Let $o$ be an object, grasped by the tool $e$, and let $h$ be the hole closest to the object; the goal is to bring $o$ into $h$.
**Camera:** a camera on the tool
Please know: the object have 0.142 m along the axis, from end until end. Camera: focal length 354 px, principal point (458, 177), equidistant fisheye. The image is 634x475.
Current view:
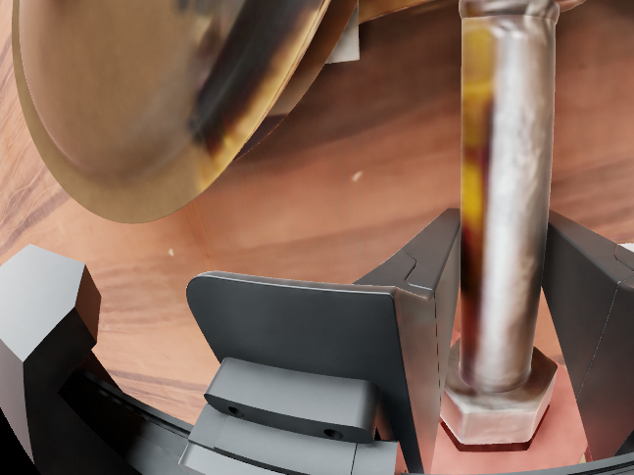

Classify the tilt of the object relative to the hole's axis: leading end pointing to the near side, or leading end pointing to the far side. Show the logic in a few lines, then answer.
If it were straight, the object would be seen about 36° from end-on
It's seen about 40° from end-on
Its rear end leans 40 - 36 = 4° to the far side, so its leading end points to the near side
=> near side

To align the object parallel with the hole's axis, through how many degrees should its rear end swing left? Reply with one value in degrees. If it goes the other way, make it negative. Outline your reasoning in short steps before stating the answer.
Leading end at (491, 404)
50 mm back along its center line: (500, 291)
If it were straight, that would be at (514, 300)
The difference has a component of 15.3 px left
At about 3.57 px/mm, that's 15.3 / 3.57 = 4.3 mm
Its rear end leans asin(4.3 / 50) = 5° that way, so its leading end points right
=> -5

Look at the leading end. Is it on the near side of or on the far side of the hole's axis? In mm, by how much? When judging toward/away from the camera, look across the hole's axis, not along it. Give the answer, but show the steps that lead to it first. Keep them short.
Leading end at (491, 404), hole at (490, 407)
Gap along the axis ≈ 2.2 mm
Pushed straight in, it lands at (490, 407)
Its miss has a component of 0.4 px to the near side
Scale that way ≈ 2.12 px/mm
Offset = 0.4 / 2.12 = 0.2 mm
=> near side, 0.2 mm

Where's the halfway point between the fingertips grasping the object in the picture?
(490, 224)

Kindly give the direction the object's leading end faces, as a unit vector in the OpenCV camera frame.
[0.00, 0.97, 0.23]

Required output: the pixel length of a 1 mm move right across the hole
2.8

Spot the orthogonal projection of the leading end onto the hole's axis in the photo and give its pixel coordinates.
(491, 404)
